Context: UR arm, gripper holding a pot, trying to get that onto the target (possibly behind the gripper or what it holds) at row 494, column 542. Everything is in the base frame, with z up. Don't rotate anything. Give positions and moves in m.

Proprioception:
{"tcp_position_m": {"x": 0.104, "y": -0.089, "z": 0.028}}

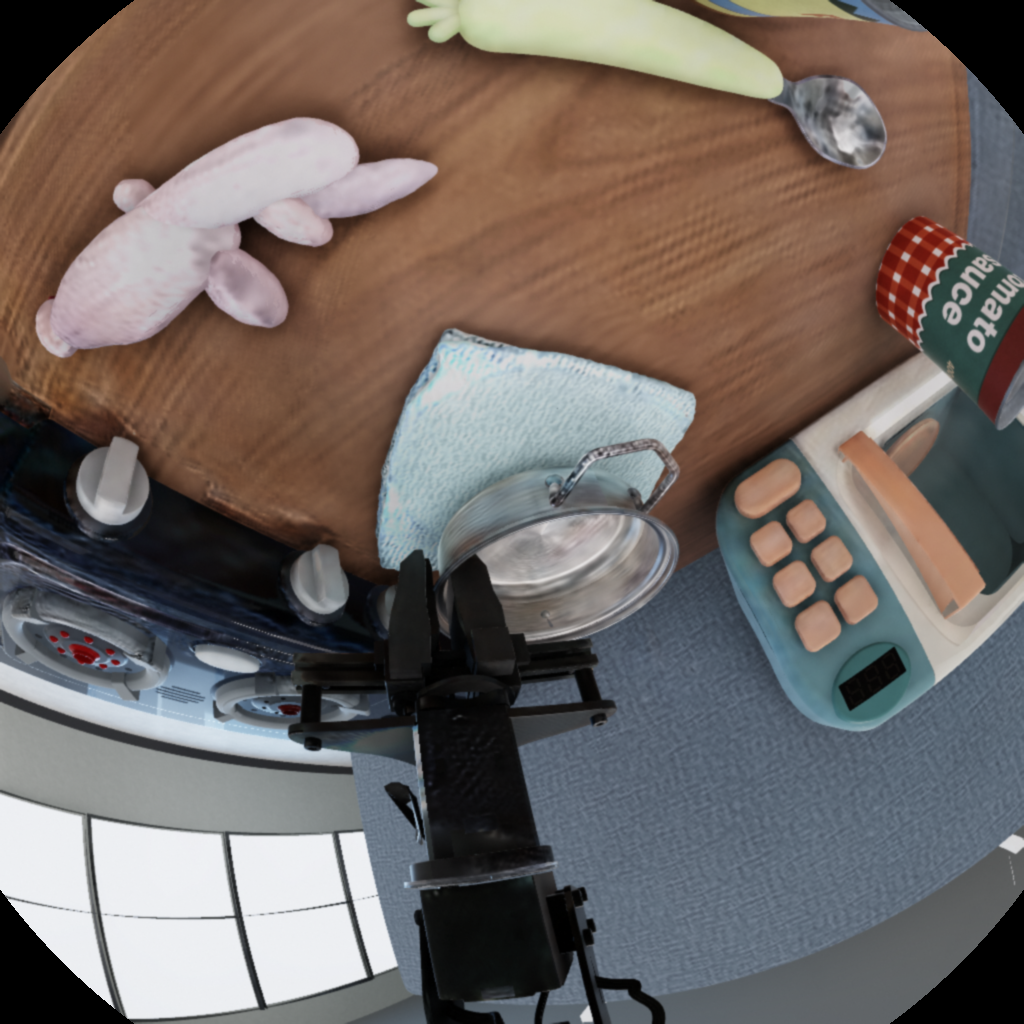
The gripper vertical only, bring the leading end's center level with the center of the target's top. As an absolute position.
{"x": 0.104, "y": -0.089, "z": 0.021}

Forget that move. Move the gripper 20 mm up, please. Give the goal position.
{"x": 0.104, "y": -0.089, "z": 0.048}
